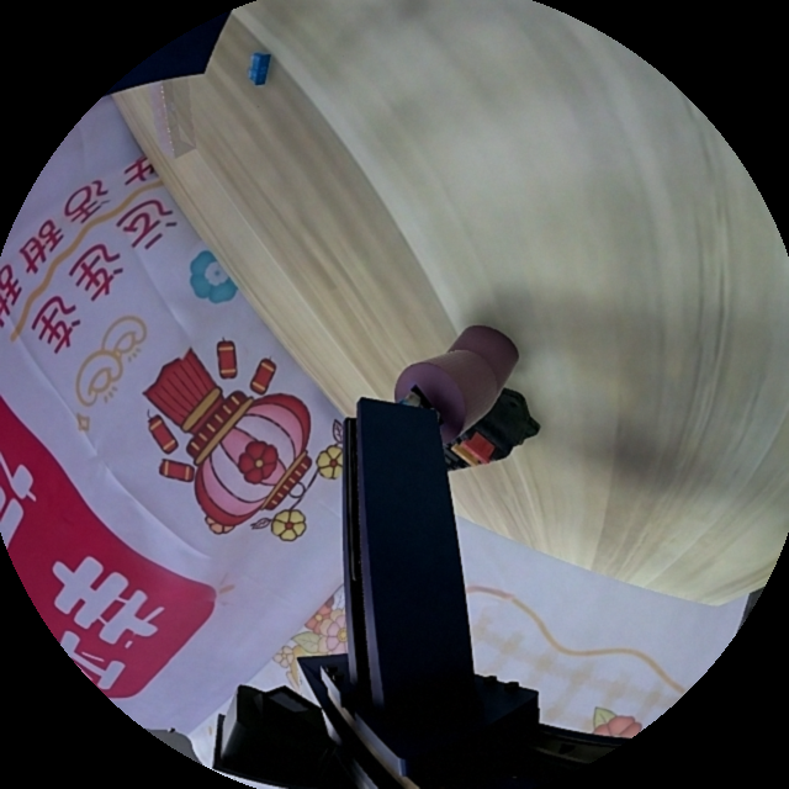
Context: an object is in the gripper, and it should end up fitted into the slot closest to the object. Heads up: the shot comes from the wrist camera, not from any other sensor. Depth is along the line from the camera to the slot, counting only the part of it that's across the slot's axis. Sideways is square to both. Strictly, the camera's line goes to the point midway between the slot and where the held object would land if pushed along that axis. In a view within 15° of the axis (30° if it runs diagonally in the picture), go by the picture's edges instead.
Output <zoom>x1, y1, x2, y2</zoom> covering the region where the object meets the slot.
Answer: <zoom>350, 310, 480, 440</zoom>
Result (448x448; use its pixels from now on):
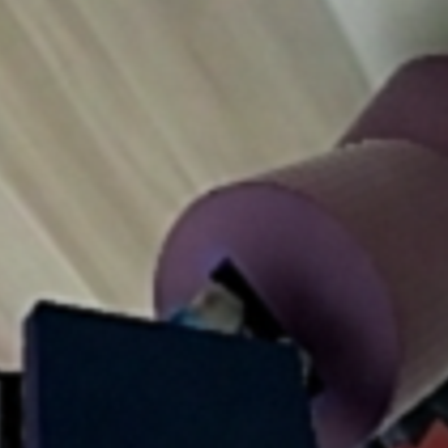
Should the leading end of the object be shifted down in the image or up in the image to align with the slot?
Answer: Down
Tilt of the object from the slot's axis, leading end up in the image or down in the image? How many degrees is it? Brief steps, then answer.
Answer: Leading end at (263, 320)
10 mm back along its center line: (225, 382)
If it were straight, that would be at (206, 350)
The difference has a component of 37.2 px down in the image
At about 9.89 px/mm, that's 37.2 / 9.89 = 3.8 mm
Its rear end leans asin(3.8 / 10) = 22° that way, so its leading end points up in the image
Answer: Up, 22°
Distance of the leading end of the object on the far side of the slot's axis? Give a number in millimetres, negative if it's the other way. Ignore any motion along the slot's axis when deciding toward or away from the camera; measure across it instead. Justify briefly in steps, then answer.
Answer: Leading end at (263, 320), slot at (266, 330)
Gap along the axis ≈ 2.4 mm
Pushed straight in, it lands at (276, 314)
Its miss has a component of 16.3 px toward the camera
Scale that way ≈ 6.99 px/mm
Offset = 16.3 / 6.99 = 2.3 mm
Answer: -2.3
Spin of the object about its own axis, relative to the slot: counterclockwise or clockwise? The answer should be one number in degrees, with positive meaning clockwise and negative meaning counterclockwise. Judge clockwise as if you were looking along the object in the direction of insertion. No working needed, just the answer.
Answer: 0
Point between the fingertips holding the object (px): (136, 375)
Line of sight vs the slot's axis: 40°
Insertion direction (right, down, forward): [0.65, -0.28, 0.71]
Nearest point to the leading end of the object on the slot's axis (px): (253, 336)
